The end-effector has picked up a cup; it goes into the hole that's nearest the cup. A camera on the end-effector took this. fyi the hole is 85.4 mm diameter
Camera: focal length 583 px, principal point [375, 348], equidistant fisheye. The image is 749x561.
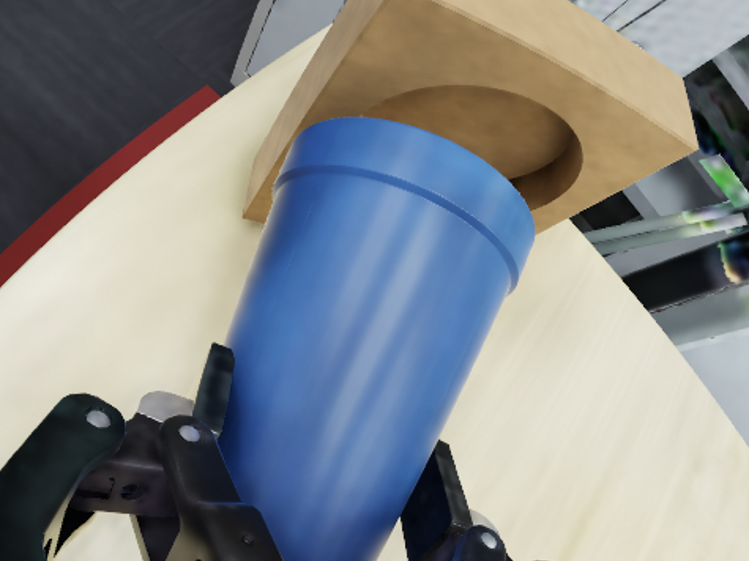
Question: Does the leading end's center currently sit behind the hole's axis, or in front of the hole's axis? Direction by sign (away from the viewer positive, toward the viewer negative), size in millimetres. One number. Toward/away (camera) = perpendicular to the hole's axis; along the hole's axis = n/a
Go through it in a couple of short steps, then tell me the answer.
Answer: Leading end at [409, 201], hole at [462, 163]
Gap along the axis ≈ 21.8 mm
Pushed straight in, it lands at [413, 147]
Its miss has a component of 13.4 px toward the viewer
Scale that way ≈ 1.59 px/mm
Offset = 13.4 / 1.59 = 8.4 mm
So: -8.4
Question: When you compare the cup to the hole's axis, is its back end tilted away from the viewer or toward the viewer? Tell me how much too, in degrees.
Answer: 0 deg
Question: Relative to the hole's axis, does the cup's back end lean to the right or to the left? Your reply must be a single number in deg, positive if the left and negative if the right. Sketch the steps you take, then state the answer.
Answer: Leading end at [409, 201]
50 mm back along its center line: [352, 340]
If it were straight, that would be at [398, 350]
The difference has a component of 47.2 px to the left
At about 3.35 px/mm, that's 47.2 / 3.35 = 14.1 mm
Its back end leans asin(14.1 / 50) = 16° that way, so its leading end points to the right
So: 16
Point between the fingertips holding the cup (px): [322, 408]
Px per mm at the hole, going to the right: 2.8
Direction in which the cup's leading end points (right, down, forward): [0.36, -0.91, 0.22]
